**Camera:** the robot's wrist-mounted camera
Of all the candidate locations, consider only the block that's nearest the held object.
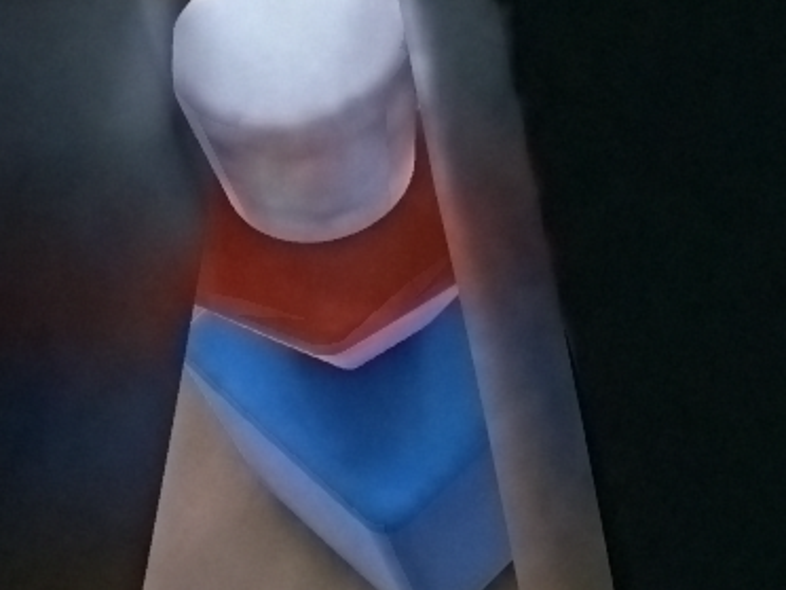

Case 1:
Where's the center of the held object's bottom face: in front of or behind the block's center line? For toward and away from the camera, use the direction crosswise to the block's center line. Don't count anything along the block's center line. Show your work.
Bottom at [349, 293], block at [395, 309]
Gap along the axis ≈ 1.2 mm
Pushed straight on, it lands at [352, 300]
Its miss has a component of 22.8 px away from the viewer
Scale that way ≈ 9.6 px/mm
Offset = 22.8 / 9.6 = 2.4 mm
Final answer: behind

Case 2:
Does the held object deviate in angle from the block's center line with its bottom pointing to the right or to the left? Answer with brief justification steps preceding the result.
Bottom at [349, 293]
30 mm back along its center line: [291, 51]
If it were straight, that would be at [259, 60]
The difference has a component of 33.0 px to the right
At about 14.73 px/mm, that's 33.0 / 14.73 = 2.2 mm
Its tail end leans asin(2.2 / 30) = 4° that way, so its bottom points to the left
Final answer: left

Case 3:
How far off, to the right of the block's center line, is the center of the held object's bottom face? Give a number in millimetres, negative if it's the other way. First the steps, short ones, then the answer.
Bottom at [349, 293], block at [395, 309]
Gap along the axis ≈ 1.2 mm
Pushed straight on, it lands at [352, 300]
Its miss has a component of 38.5 px to the left
Scale that way ≈ 11.65 px/mm
Offset = 38.5 / 11.65 = 3.3 mm
Final answer: -3.3

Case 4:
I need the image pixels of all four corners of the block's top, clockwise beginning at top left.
[163, 336], [401, 122], [638, 272], [383, 537]

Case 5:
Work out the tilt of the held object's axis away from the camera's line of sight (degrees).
34

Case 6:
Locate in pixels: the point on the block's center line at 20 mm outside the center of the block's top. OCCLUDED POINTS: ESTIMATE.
[349, 168]

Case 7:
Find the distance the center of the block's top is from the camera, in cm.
10.5 cm

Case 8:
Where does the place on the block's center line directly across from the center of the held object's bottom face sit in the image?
[393, 302]
